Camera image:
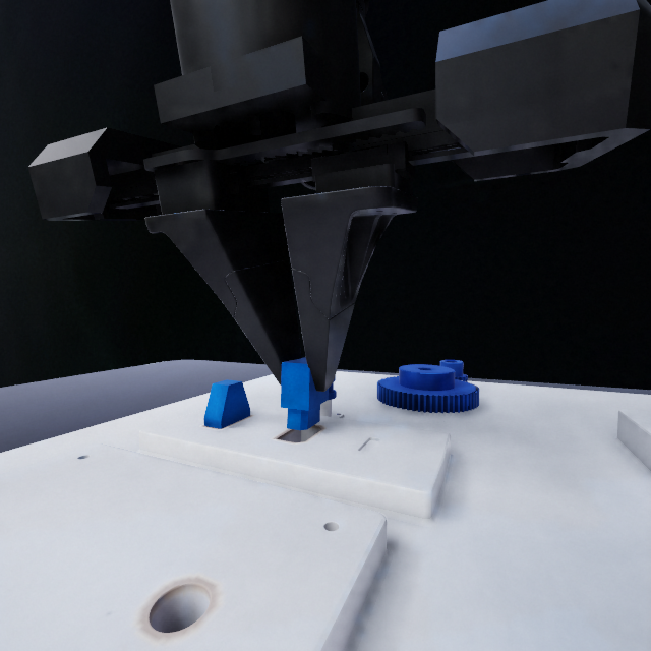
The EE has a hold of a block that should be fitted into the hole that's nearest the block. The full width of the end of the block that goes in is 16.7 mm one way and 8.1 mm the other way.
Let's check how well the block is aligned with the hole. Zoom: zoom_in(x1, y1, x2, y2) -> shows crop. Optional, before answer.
zoom_in(230, 360, 370, 500)
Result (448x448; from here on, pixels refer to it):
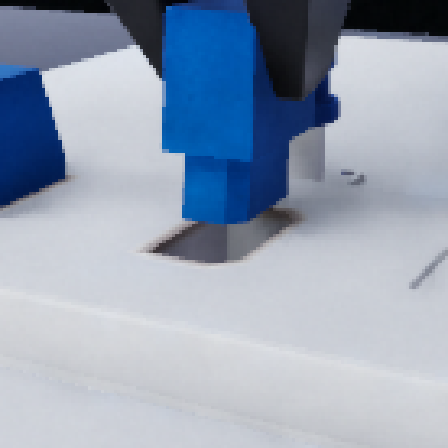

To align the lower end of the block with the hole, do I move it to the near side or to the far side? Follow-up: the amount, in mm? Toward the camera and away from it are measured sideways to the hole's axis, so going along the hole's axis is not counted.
Near side, 2 mm

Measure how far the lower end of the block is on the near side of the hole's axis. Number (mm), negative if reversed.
-2

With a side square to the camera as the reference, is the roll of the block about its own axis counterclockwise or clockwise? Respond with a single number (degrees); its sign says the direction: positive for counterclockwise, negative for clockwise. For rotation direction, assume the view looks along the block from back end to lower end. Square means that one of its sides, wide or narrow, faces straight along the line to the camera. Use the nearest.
-25

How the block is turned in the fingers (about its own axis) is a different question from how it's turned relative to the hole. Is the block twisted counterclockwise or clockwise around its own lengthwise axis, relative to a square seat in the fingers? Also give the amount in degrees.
Counterclockwise, 1 degree

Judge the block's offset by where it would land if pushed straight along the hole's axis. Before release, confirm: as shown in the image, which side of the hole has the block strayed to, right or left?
Right

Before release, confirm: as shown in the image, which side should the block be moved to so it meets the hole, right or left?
Left
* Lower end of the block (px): [240, 205]
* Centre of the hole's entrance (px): [228, 231]
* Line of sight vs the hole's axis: 71 degrees
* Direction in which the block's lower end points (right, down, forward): [-0.03, 1.00, 0.01]
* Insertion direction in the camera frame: [0.00, 1.00, 0.04]
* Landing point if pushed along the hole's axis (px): [240, 224]
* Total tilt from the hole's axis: 3 degrees
